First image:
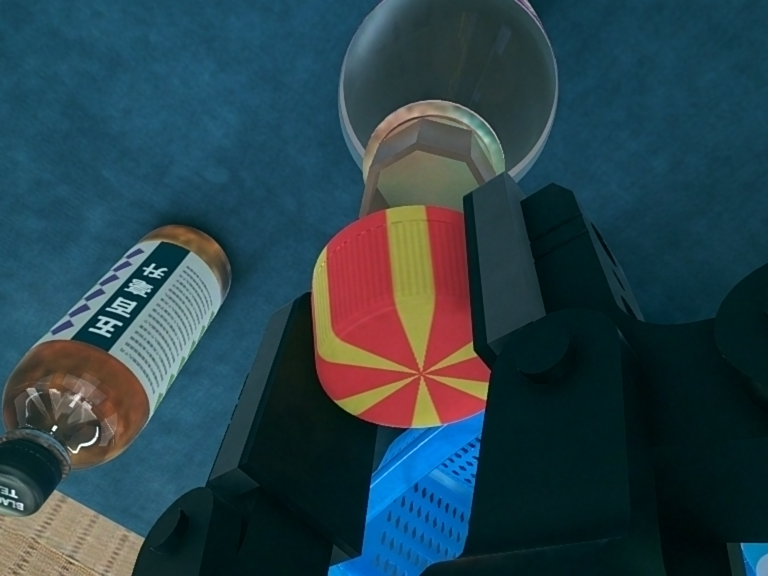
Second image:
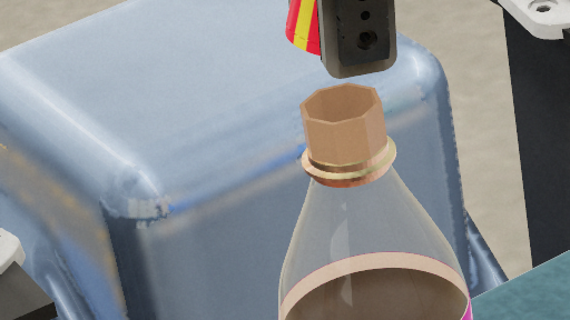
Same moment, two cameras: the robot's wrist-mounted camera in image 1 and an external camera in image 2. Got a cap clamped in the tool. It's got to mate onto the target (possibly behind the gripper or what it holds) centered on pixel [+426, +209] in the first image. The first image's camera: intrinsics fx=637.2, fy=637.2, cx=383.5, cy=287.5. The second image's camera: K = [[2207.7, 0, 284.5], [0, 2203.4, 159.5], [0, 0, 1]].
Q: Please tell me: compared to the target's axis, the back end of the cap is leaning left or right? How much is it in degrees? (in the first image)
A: Right, 11.1°
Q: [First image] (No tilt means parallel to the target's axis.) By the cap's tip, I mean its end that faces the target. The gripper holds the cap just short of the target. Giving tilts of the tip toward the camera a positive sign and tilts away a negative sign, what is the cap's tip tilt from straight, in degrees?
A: +11.4°
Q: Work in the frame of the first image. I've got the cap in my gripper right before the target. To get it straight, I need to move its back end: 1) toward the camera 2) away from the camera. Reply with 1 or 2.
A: 1
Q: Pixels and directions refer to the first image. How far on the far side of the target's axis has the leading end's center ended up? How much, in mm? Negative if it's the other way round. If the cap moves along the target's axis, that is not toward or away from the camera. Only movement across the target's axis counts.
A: 2.4
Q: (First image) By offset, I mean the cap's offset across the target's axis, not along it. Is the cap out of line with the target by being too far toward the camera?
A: No
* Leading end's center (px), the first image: (412, 284)
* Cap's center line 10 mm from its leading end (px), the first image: (417, 331)
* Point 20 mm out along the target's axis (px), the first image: (417, 261)
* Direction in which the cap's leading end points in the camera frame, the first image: [-0.04, -0.70, 0.72]
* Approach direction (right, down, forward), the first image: [0.13, -0.52, 0.84]
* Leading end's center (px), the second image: (336, 38)
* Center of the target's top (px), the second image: (340, 103)
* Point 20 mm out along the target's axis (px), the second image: (331, 47)
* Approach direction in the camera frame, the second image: [0.15, 0.85, 0.50]
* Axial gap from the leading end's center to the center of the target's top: 23.4 mm
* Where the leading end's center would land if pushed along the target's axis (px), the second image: (346, 104)
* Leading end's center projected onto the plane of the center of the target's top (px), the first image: (423, 220)
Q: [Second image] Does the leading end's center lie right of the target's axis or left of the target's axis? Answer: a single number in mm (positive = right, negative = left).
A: 2.0
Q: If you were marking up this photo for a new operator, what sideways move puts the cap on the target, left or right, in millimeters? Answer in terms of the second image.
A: Left, 2.0 mm
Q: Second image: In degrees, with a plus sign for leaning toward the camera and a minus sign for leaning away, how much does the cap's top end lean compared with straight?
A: -3.5°
